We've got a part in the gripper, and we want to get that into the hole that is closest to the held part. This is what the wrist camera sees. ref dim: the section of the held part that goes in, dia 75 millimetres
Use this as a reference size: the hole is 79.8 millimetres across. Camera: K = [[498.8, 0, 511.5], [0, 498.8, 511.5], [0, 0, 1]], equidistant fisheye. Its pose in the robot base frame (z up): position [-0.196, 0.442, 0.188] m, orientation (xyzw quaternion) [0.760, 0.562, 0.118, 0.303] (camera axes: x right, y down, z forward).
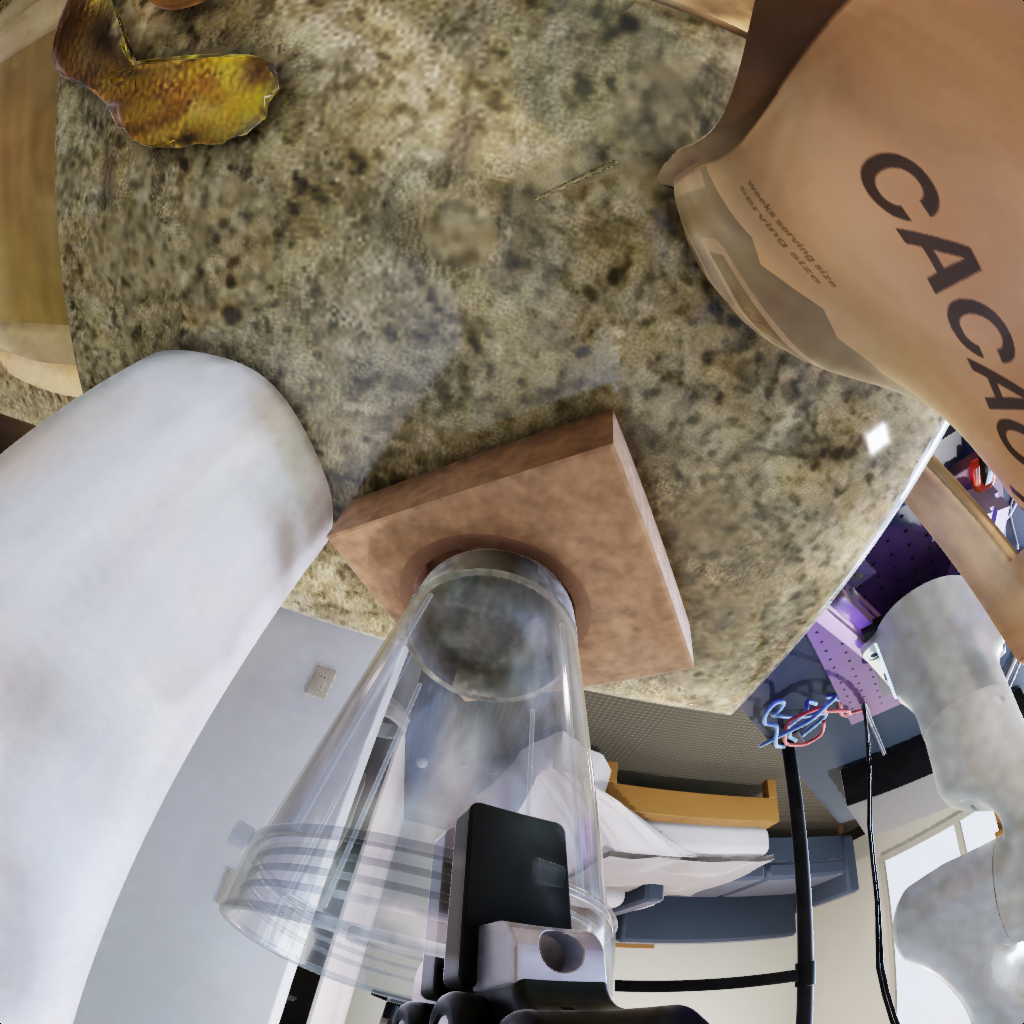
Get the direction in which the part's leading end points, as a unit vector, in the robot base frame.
[0.16, -0.11, -0.98]

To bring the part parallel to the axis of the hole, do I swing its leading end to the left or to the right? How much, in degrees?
right, 0.7°

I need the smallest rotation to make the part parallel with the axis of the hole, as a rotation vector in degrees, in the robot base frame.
[6, 9, 0]

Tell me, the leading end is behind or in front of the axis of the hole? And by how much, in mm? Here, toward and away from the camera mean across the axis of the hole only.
in front, 9 mm

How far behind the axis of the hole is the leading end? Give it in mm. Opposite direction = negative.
-9

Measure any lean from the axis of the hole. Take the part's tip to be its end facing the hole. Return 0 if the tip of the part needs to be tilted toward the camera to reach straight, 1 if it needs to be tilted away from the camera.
0

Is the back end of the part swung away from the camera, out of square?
No
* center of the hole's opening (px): (492, 610)
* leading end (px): (495, 613)
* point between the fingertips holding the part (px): (502, 832)
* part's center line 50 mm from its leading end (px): (477, 692)
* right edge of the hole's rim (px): (572, 629)
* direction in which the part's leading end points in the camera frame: [0.11, -0.43, 0.89]
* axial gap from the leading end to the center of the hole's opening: 10 mm
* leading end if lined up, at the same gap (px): (489, 625)
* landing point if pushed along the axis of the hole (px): (499, 598)
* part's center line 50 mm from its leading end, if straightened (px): (472, 706)
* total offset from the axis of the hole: 10 mm
